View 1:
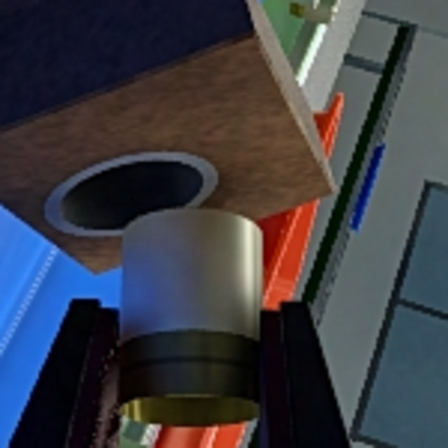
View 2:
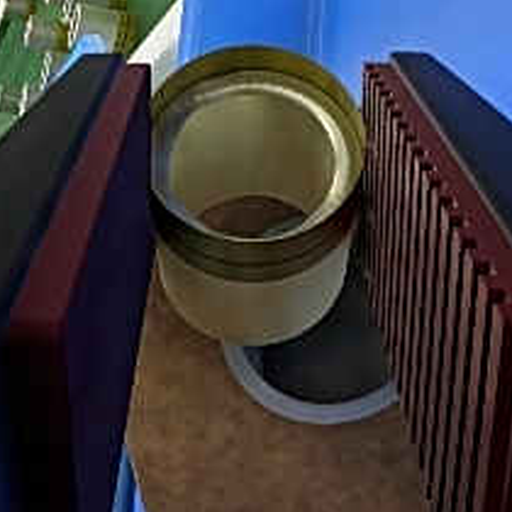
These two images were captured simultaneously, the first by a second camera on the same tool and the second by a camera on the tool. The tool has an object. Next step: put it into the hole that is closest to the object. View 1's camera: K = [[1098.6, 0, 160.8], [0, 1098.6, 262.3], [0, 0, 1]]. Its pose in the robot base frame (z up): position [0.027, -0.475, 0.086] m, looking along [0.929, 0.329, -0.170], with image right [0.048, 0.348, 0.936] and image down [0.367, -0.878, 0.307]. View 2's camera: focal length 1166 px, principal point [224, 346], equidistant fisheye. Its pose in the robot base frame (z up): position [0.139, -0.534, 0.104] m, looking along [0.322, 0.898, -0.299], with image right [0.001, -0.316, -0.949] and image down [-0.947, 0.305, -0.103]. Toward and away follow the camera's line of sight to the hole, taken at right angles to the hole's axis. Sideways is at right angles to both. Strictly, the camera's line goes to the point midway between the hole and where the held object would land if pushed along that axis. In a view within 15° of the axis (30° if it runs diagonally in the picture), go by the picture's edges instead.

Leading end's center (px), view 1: [192, 234]
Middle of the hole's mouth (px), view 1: [131, 197]
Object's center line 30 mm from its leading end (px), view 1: [192, 411]
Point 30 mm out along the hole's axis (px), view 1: [172, 369]
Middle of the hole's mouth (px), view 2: [330, 312]
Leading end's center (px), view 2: [252, 258]
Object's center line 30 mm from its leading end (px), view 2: [252, 138]
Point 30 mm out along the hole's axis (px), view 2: [281, 213]
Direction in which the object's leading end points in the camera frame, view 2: [0.02, 0.34, 0.94]
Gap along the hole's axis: 6.5 mm
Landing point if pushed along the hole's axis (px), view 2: [264, 277]
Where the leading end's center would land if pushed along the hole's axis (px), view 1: [183, 199]

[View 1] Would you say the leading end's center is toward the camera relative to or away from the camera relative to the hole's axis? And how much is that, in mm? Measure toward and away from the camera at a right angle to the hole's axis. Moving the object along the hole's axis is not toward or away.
Away, 6.0 mm

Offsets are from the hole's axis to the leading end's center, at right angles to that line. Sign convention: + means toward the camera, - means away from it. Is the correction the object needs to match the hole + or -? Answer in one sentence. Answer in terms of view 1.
The correction is +.

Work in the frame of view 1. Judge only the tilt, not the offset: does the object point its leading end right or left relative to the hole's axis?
Right

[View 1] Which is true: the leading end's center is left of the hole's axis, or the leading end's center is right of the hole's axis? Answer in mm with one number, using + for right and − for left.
8.2

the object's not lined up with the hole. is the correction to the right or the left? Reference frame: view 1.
to the left

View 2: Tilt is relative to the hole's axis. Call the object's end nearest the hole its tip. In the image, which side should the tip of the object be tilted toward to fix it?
Right

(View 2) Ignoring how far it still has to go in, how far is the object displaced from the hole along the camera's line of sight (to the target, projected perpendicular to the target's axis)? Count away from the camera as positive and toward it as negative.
+8.6 mm

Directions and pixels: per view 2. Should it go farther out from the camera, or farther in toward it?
Farther in toward the camera, 8.6 mm.
